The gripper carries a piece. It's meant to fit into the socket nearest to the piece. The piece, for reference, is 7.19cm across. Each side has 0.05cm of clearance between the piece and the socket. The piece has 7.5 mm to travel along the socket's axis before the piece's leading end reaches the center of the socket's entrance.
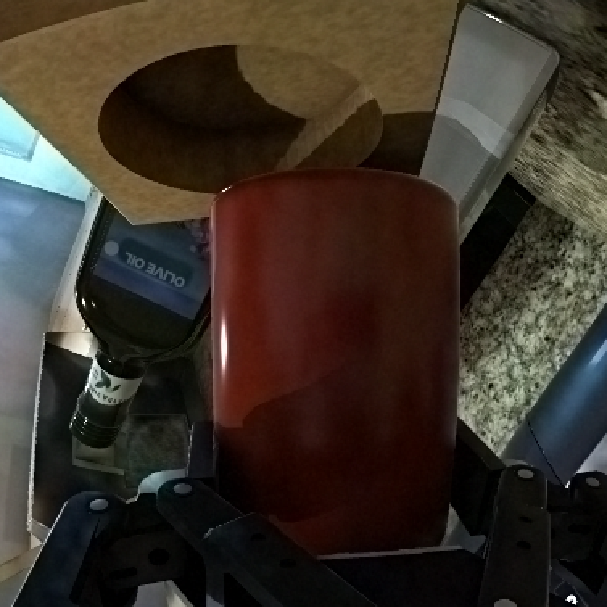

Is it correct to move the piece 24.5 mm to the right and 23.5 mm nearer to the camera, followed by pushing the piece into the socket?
Not yet. That move goes the wrong way. Swing the piece's back end 13 degrees nearer to the camera, pivoting on its leading end. Move the piece 24.5 mm to the left and 23.5 mm nearer to the camera. Then guide it straight in.
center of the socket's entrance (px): (240, 135)
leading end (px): (333, 196)
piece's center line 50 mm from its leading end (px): (335, 365)
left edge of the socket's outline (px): (105, 149)
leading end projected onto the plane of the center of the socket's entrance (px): (331, 174)
